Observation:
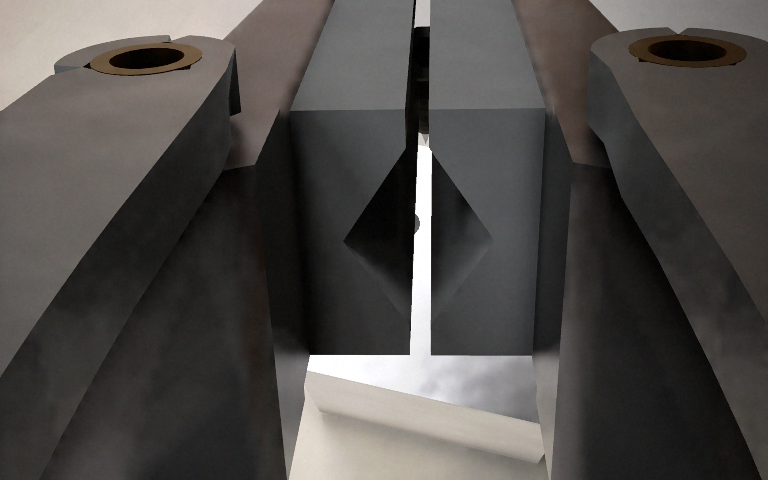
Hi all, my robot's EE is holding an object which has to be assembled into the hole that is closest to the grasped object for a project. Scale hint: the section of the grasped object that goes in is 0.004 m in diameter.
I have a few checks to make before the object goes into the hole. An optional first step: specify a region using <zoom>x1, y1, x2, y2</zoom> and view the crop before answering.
<zoom>310, 0, 590, 280</zoom>
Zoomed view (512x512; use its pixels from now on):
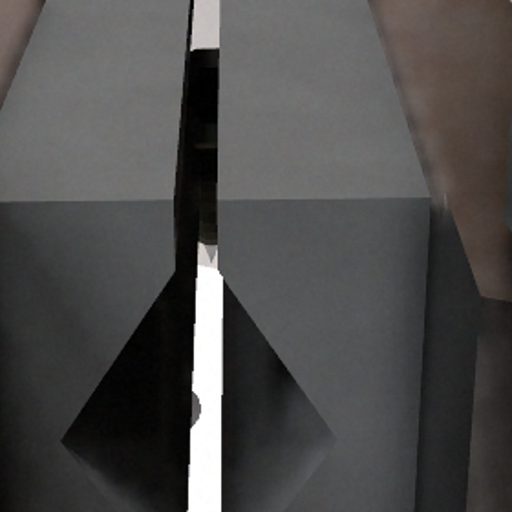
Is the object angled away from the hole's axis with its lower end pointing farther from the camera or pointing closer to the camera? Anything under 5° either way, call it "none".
none
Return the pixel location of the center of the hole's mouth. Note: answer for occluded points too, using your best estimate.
(175, 408)
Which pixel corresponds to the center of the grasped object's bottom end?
(211, 263)
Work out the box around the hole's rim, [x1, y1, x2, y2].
[148, 384, 201, 432]
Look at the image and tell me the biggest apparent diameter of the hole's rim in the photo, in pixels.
53
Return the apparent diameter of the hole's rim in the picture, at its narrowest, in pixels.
48
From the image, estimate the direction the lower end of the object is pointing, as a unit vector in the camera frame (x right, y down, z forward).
[0.05, 0.32, 0.95]
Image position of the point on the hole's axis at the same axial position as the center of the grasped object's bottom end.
(164, 268)
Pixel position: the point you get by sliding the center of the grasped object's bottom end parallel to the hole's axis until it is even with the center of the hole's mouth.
(214, 404)
